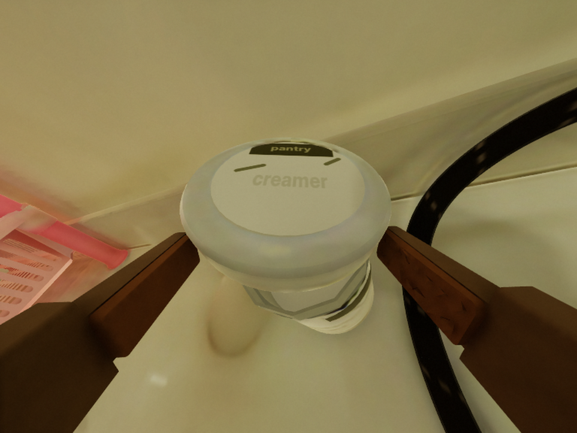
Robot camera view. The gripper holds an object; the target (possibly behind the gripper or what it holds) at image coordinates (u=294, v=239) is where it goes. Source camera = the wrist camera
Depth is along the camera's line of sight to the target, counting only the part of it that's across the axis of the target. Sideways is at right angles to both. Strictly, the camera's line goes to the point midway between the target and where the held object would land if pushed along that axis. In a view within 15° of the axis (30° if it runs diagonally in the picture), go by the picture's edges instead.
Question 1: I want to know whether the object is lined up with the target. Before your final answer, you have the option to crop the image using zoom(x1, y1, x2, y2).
zoom(110, 80, 450, 420)
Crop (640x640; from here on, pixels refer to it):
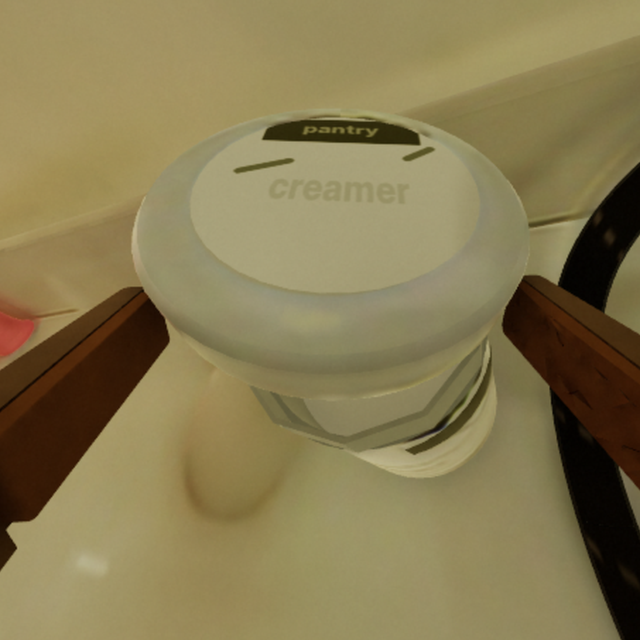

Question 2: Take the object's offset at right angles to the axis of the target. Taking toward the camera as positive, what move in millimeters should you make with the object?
3 mm

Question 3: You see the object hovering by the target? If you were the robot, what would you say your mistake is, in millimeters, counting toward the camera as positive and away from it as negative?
-3 mm

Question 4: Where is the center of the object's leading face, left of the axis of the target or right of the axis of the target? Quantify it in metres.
right, 0.007 m

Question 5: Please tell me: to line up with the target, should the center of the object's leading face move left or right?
left

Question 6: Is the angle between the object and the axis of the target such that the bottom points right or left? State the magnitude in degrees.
left, 19°

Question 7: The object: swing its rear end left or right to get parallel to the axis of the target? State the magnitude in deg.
left, 19°
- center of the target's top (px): [347, 300]
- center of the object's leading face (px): [334, 234]
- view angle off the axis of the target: 38°
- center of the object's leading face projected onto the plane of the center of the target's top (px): [361, 284]
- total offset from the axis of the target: 0.007 m
